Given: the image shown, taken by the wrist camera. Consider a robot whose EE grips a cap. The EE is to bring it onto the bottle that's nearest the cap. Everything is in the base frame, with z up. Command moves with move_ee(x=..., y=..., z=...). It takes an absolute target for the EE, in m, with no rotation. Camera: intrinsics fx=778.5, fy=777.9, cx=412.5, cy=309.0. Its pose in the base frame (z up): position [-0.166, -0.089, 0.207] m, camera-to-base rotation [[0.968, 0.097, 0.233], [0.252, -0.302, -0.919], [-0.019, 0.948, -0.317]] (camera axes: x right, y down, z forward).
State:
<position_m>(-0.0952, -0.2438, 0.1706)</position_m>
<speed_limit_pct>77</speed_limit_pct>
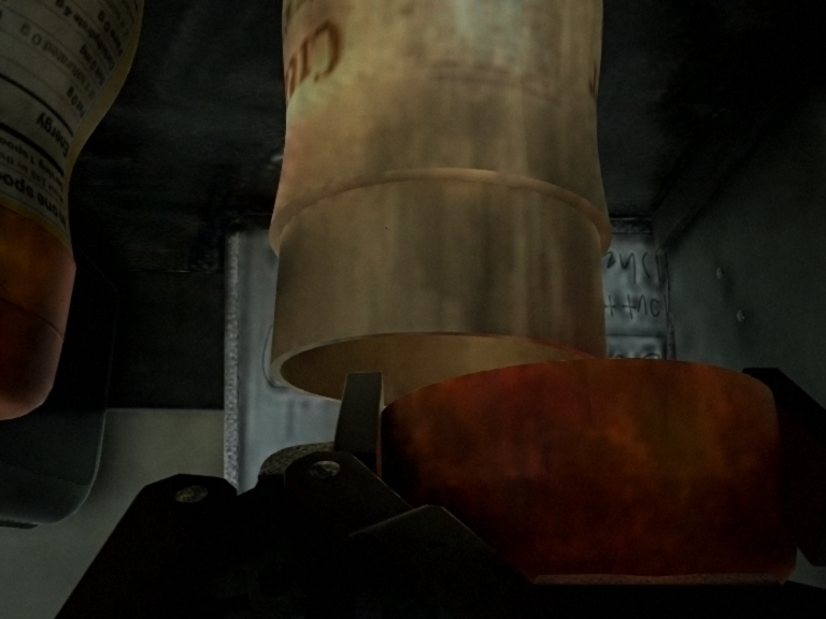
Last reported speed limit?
77%
